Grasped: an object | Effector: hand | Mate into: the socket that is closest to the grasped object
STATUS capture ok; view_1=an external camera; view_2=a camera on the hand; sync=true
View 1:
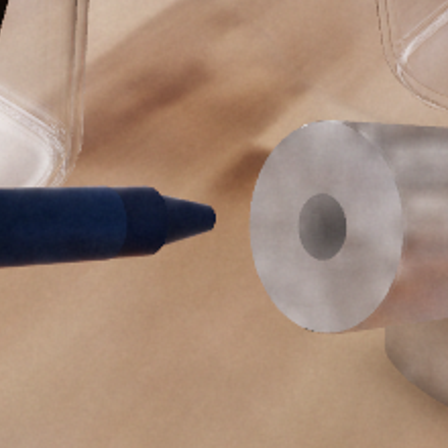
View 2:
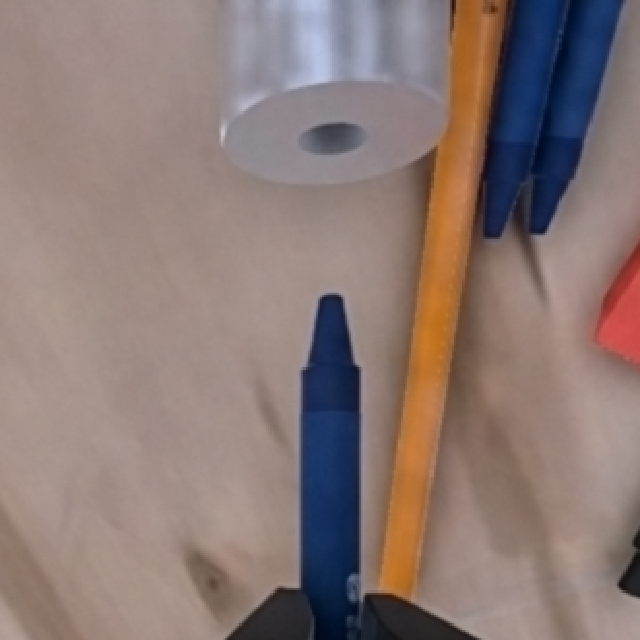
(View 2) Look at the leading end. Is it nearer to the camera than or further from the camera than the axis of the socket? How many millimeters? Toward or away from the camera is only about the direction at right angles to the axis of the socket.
1.6 mm nearer
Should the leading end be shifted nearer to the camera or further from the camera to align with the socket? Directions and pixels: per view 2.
further
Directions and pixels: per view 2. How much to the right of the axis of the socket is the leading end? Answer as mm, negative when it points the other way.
-0.4
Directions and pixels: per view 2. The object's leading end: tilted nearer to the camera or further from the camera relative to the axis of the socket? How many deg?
1 degree nearer
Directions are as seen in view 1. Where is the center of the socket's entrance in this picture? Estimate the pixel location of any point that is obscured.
x=322, y=226
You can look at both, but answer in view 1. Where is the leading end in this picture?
x=209, y=218
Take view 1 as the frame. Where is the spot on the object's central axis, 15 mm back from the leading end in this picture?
x=104, y=223
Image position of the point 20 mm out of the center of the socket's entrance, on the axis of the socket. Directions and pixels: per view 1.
x=207, y=231
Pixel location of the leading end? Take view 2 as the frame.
x=330, y=295
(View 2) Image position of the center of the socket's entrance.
x=332, y=139
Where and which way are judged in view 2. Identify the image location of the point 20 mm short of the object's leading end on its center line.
x=330, y=452
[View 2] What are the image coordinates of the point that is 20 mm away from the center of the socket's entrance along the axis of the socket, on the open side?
x=333, y=300
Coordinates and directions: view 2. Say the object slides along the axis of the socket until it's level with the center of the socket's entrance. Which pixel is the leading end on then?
x=329, y=133
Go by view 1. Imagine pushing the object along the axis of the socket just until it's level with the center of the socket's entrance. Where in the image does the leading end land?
x=322, y=214
